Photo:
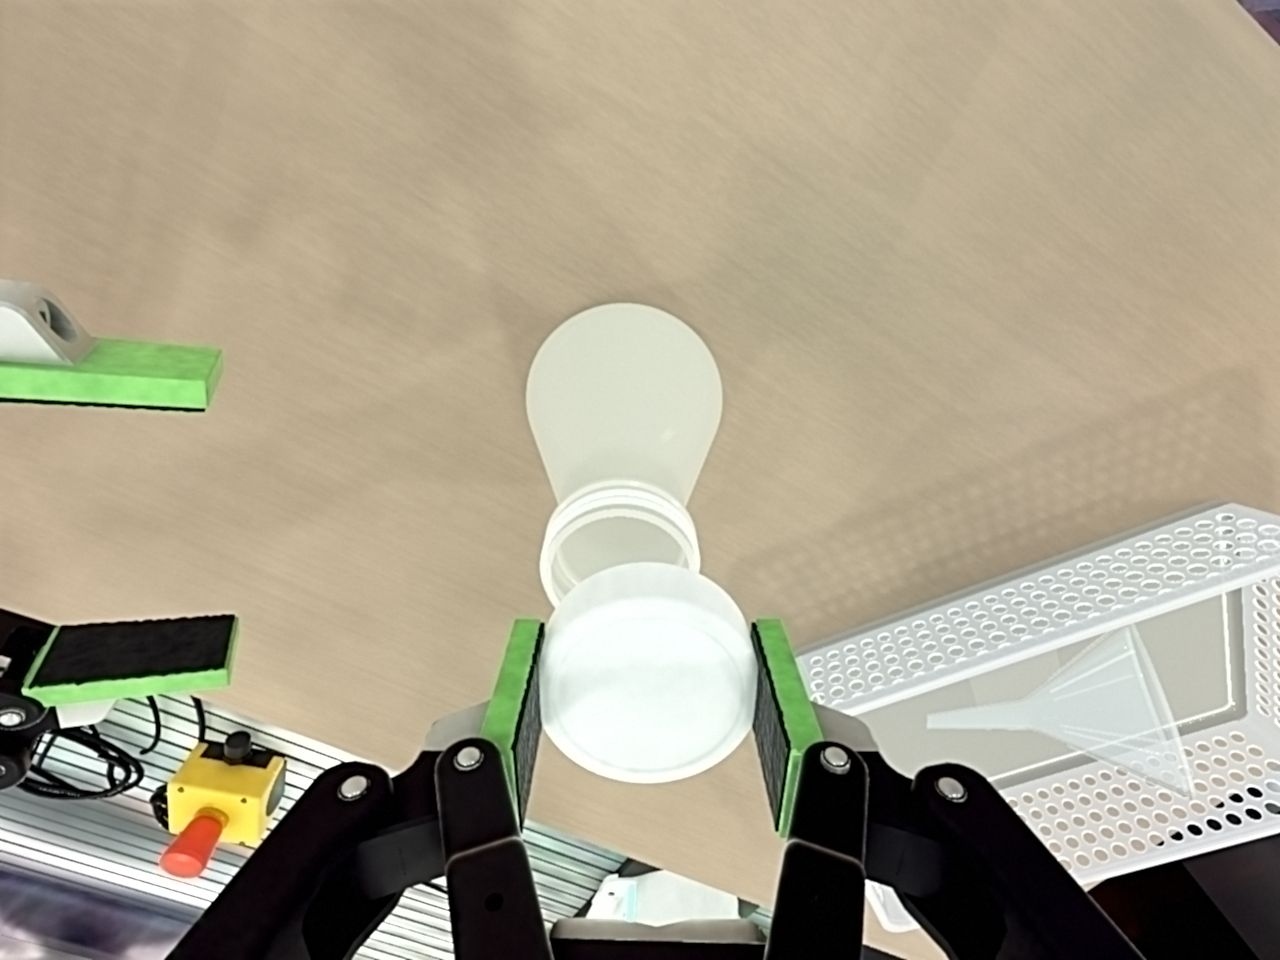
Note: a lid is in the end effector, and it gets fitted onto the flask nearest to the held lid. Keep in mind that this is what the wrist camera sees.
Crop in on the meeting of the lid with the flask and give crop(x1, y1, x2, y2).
crop(490, 460, 850, 820)
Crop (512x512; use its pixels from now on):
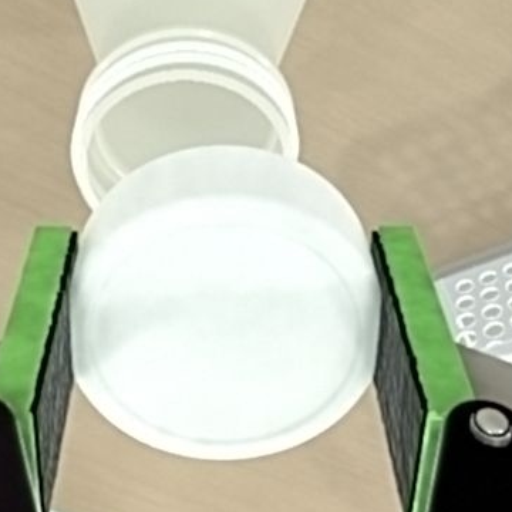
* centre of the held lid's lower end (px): [222, 272]
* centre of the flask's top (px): [186, 167]
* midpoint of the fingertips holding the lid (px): [223, 269]
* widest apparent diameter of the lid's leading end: 292 px
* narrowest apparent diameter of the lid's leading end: 243 px
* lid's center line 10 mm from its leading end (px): [223, 307]
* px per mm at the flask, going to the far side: 4.0
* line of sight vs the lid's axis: 36 degrees
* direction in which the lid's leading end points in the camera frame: [-0.01, -0.36, 0.93]
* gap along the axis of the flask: 23.3 mm
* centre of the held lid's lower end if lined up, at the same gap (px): [185, 241]
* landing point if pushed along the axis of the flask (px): [220, 195]
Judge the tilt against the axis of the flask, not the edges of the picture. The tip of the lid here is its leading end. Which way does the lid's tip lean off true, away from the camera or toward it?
Away
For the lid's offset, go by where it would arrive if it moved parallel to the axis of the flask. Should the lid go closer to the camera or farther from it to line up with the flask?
Closer
